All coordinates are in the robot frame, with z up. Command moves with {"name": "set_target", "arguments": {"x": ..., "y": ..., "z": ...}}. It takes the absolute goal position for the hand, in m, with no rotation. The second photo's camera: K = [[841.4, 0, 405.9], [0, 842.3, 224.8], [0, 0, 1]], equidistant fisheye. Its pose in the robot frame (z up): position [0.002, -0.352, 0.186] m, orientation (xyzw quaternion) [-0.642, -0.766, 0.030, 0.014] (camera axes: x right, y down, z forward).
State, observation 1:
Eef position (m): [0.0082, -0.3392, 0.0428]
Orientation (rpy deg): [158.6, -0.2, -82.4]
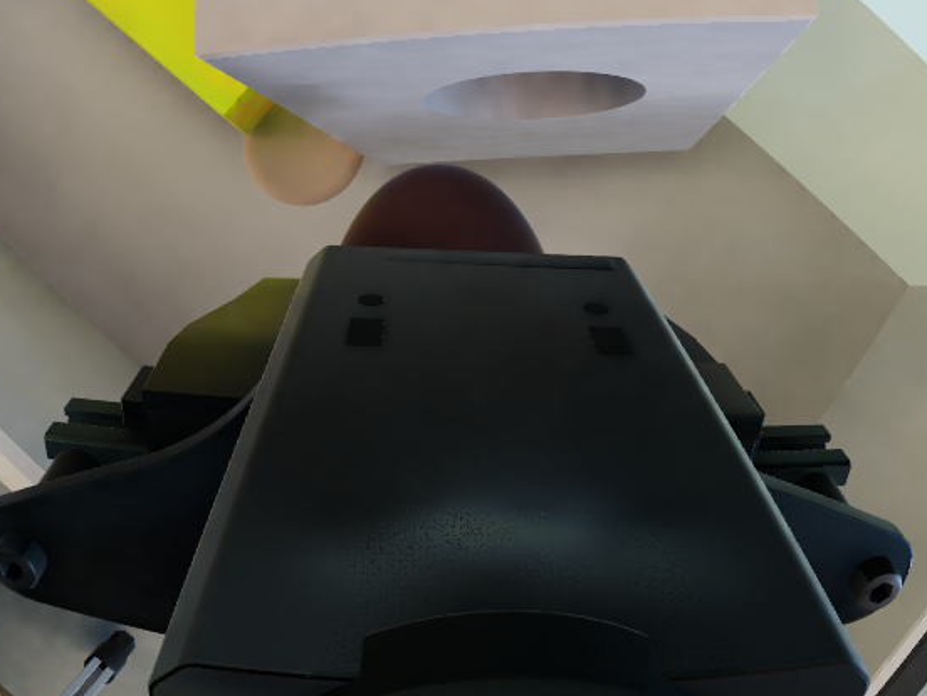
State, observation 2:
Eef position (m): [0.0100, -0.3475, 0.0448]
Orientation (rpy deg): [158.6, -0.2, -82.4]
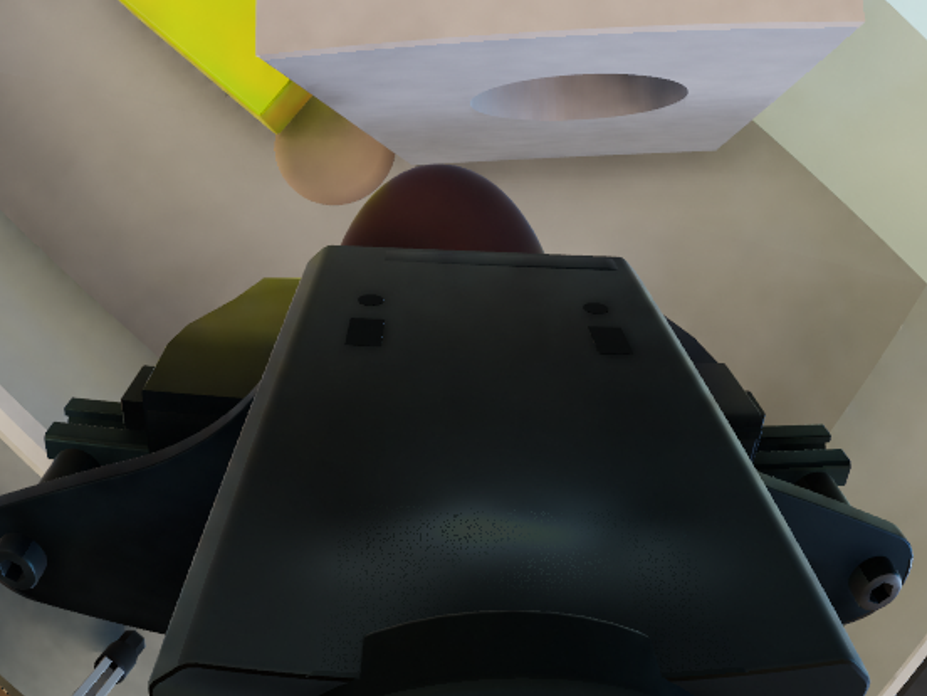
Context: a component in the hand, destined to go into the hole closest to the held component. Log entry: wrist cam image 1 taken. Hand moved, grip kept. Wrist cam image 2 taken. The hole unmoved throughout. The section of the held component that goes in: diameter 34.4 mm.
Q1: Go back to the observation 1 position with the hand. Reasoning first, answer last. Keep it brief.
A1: Now at [0.0100, -0.3475, 0.0448]
Move by [-0.0018, 0.0083, -0.0020]
x: 0.0100 - 0.0018 = 0.0082
y: -0.3475 + 0.0083 = -0.3392
z: 0.0448 - 0.0020 = 0.0428
Answer: {"name": "set_target", "arguments": {"x": 0.0082, "y": -0.3392, "z": 0.0428}}

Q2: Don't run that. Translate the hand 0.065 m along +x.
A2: {"name": "set_target", "arguments": {"x": 0.0750, "y": -0.3475, "z": 0.0448}}
